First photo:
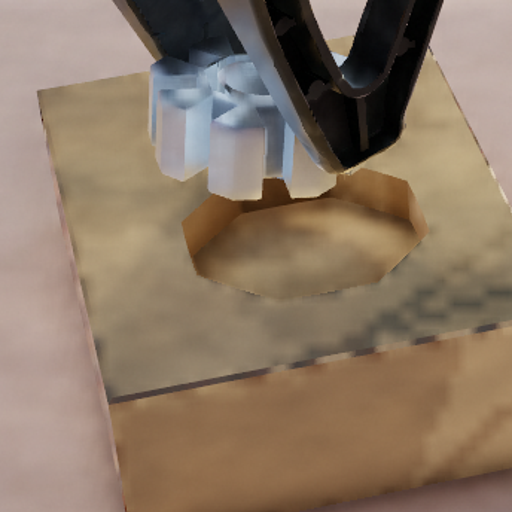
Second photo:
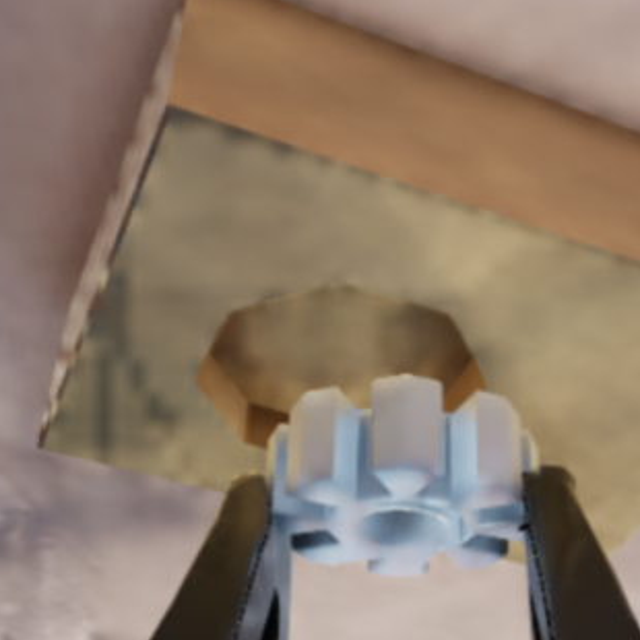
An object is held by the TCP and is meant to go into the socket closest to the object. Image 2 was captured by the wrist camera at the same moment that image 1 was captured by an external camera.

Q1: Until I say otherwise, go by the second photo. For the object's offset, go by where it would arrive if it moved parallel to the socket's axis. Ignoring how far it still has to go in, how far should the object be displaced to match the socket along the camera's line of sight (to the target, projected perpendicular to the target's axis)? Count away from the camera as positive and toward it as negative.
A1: +2 mm
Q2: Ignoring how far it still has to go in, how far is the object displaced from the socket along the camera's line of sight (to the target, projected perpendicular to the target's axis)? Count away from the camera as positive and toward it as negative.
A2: -2 mm
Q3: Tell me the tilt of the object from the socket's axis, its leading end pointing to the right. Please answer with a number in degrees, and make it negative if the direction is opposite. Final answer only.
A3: 1
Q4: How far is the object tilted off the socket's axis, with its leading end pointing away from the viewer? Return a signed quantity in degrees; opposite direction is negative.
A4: -10
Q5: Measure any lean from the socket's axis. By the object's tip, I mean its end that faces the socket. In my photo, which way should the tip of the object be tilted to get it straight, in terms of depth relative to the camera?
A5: Away from the camera
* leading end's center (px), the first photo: [256, 151]
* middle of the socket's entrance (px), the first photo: [304, 226]
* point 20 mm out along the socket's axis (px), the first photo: [291, 111]
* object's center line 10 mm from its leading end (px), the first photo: [259, 90]
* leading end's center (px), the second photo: [402, 438]
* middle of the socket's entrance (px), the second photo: [340, 382]
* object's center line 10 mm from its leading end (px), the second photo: [401, 513]
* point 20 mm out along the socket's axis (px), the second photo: [336, 513]
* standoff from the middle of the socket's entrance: 10 mm
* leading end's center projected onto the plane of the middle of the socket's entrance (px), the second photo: [402, 373]
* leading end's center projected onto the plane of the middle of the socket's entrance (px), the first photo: [263, 209]
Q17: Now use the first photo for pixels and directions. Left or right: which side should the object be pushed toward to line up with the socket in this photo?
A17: right
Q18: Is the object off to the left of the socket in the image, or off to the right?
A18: It's off to the left.
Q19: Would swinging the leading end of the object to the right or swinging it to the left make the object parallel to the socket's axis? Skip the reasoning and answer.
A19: right
